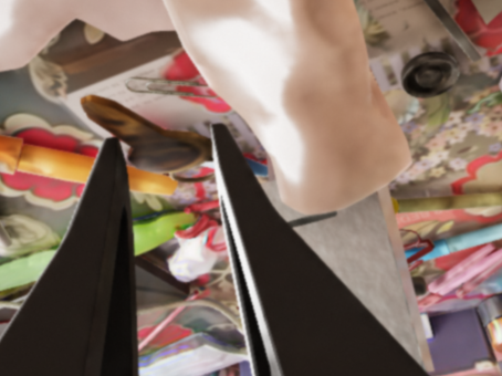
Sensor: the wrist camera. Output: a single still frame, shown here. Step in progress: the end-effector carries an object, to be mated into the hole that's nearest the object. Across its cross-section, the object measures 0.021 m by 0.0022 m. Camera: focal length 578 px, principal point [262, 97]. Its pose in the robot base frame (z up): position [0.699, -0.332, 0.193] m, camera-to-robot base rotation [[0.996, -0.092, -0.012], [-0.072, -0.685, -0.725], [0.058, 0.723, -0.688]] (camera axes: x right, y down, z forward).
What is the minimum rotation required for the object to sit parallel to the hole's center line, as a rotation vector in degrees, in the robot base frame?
[0, 0, -1]
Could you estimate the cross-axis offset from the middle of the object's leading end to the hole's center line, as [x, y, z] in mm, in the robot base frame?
[2.6, 3.1, -7.2]
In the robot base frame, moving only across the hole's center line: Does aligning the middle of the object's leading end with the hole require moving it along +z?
No
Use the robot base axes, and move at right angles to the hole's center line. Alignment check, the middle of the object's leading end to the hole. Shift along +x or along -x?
+x
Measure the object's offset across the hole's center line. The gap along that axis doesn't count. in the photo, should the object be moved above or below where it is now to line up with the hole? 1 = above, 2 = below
1
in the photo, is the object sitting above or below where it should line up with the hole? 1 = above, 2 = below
2
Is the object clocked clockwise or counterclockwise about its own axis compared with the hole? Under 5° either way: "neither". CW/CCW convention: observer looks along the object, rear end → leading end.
neither
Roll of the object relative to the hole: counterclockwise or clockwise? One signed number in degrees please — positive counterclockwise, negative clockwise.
1
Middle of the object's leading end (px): [211, 177]
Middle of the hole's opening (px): [311, 218]
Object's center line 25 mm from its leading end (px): [165, 149]
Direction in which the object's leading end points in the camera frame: [0.37, 0.39, 0.85]
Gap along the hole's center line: 90.7 mm
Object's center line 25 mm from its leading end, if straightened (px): [166, 148]
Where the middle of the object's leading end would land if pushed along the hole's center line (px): [307, 238]
